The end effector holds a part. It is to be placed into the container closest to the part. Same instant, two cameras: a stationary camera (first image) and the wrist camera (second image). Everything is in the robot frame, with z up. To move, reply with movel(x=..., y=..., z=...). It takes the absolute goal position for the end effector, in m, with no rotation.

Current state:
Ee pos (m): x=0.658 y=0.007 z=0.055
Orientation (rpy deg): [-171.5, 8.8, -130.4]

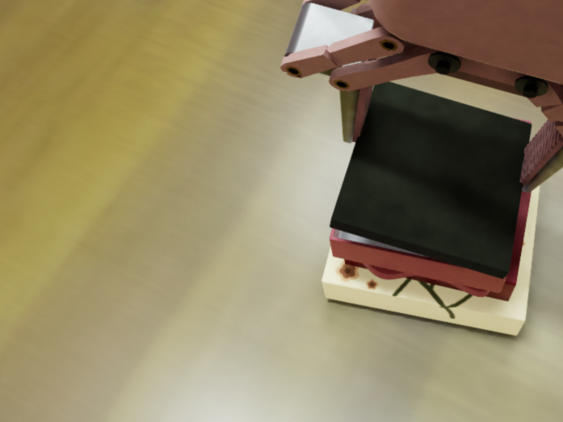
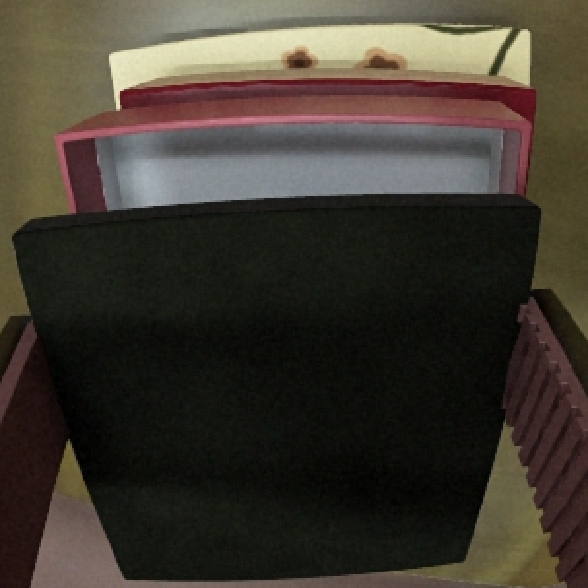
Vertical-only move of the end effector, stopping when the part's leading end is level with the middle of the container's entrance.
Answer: movel(x=0.658, y=0.007, z=0.041)
